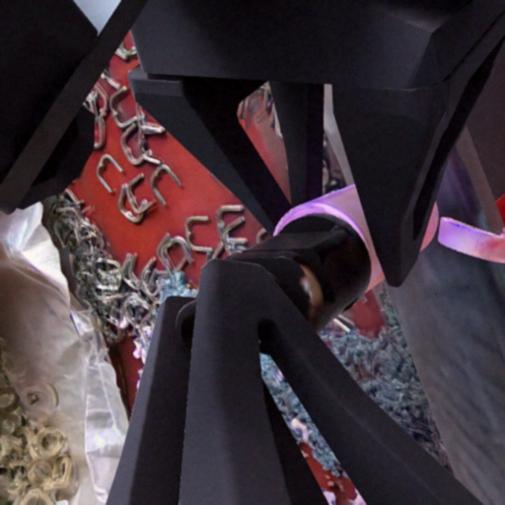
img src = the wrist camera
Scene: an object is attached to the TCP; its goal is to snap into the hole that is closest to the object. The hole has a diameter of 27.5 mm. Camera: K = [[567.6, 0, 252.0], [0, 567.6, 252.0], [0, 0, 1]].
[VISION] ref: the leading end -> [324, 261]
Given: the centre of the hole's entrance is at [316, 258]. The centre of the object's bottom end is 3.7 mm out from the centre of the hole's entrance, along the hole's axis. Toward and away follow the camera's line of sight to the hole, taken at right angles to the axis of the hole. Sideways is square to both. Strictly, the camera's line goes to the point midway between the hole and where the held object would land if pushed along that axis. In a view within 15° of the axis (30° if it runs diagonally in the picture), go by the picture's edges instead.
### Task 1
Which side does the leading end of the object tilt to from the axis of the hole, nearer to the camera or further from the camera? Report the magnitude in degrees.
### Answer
further, 0.8°
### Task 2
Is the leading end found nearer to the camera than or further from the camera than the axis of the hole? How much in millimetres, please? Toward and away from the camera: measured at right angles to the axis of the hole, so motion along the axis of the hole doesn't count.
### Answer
nearer, 4.2 mm
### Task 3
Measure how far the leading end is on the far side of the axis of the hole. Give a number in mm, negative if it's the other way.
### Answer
-4.2
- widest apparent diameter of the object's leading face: 102 px
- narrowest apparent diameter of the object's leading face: 86 px
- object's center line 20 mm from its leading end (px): [286, 285]
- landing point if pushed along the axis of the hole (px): [331, 258]
